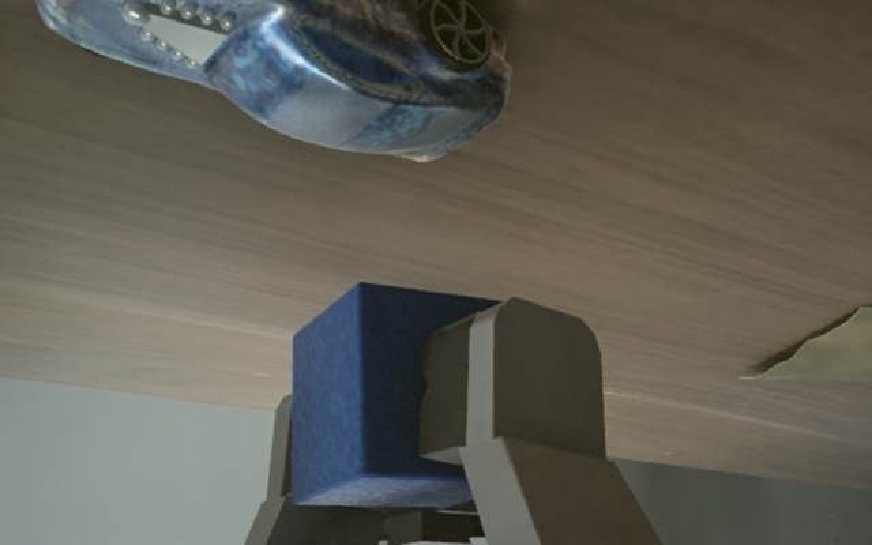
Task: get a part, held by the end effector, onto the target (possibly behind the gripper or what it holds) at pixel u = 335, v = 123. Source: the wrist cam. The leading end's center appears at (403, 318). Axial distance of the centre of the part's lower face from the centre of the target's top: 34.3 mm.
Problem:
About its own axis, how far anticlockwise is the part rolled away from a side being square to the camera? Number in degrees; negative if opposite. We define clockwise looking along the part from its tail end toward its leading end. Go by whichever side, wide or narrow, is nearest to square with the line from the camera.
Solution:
-27
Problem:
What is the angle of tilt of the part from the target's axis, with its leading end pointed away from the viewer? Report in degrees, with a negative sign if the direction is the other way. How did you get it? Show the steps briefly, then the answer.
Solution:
If it were straight, the part would be seen about 71° from end-on
It's seen about 72° from end-on
Its tail end leans 72 - 71 = 1° away from the viewer, so its leading end points toward the viewer
=> -1
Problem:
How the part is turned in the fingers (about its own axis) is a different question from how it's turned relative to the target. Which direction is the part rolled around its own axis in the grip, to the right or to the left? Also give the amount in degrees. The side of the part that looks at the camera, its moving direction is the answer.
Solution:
10° left
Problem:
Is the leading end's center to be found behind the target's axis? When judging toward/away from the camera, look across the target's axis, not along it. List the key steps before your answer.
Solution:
Leading end at (403, 318), target at (335, 123)
Gap along the axis ≈ 34.3 mm
Pushed straight on, it lands at (399, 112)
Its miss has a component of 11.4 px toward the viewer
Scale that way ≈ 3.27 px/mm
Offset = 11.4 / 3.27 = 3.5 mm
=> no
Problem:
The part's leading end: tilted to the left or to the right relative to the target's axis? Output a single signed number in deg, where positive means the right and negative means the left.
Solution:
-1
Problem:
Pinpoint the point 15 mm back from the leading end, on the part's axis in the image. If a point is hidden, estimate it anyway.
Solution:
(407, 422)
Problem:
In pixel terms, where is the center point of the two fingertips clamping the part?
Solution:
(422, 351)
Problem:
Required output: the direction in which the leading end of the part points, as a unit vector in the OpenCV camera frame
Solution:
[-0.05, -0.93, 0.35]
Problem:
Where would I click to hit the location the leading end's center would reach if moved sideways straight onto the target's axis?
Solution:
(333, 327)
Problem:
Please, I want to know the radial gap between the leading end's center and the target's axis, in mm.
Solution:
10.8
